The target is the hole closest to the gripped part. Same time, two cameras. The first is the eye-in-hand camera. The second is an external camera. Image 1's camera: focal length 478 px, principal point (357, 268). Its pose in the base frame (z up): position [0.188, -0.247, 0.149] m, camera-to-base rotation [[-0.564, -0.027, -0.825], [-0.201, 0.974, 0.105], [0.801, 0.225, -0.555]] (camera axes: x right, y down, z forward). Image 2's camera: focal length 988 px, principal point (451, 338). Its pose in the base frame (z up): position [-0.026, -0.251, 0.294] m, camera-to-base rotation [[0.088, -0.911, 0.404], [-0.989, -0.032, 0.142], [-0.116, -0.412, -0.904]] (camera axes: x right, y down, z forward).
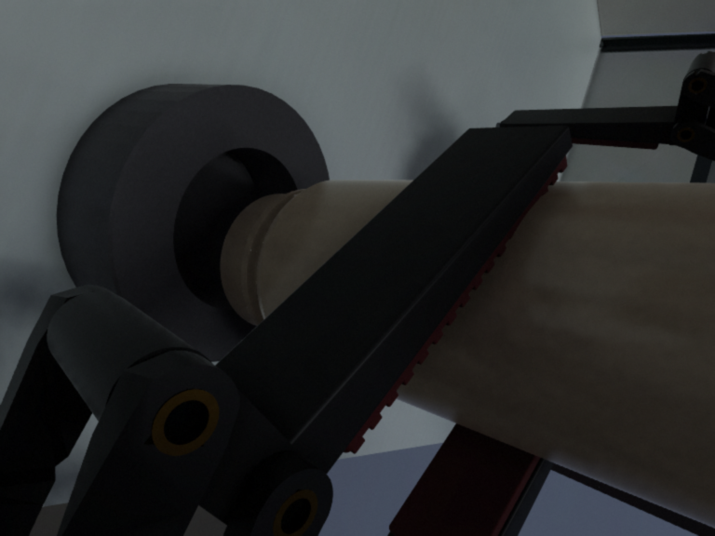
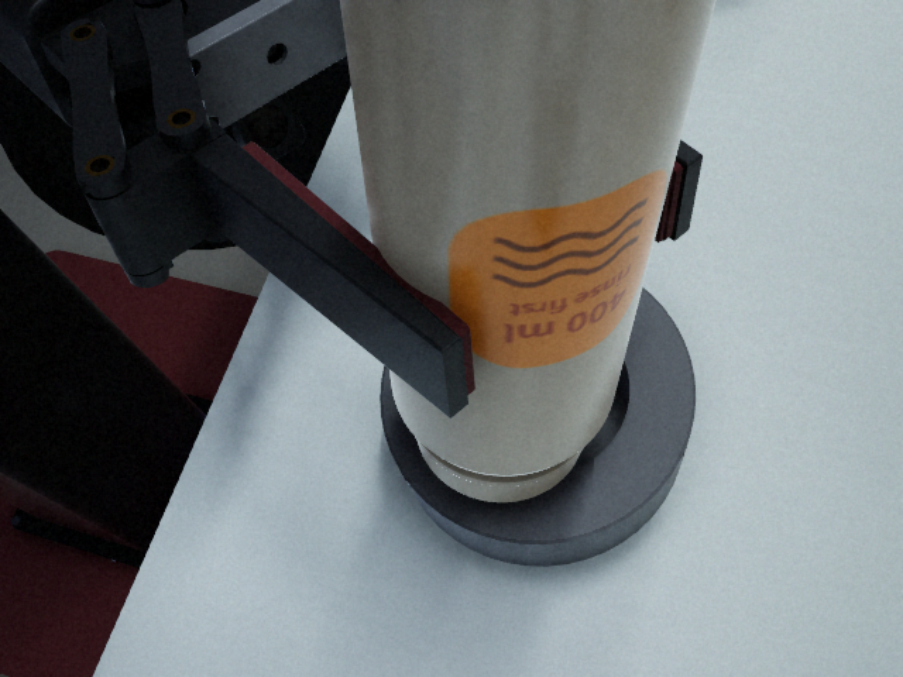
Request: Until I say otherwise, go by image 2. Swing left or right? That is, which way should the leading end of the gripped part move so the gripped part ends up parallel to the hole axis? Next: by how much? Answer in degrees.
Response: 6.7° right
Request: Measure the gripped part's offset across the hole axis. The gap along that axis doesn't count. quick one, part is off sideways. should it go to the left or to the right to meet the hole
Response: to the right
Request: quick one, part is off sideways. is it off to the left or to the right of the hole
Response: to the left
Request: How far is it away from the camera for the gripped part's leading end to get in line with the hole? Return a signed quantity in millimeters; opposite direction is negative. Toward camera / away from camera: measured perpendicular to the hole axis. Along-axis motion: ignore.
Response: 11.3
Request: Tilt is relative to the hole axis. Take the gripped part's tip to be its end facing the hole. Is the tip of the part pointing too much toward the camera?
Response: Yes
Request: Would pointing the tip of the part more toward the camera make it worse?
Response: Yes
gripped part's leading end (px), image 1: (279, 261)
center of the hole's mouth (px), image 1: (246, 231)
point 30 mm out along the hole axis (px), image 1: (314, 249)
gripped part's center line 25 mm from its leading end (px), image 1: (328, 271)
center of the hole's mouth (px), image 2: (534, 387)
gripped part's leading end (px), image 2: (500, 424)
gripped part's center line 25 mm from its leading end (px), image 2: (502, 379)
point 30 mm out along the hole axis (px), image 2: (530, 344)
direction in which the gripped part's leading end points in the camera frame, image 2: [0.01, 0.53, 0.84]
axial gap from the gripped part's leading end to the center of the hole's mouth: 4.6 mm
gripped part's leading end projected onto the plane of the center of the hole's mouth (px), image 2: (501, 430)
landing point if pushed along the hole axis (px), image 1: (270, 258)
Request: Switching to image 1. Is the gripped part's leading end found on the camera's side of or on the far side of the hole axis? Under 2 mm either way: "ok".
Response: far side
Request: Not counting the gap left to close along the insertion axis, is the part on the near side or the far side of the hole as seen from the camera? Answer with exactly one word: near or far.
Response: far
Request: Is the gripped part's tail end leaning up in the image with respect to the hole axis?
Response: yes
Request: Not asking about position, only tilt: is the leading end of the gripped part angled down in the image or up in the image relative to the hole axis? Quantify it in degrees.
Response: 3.8° down
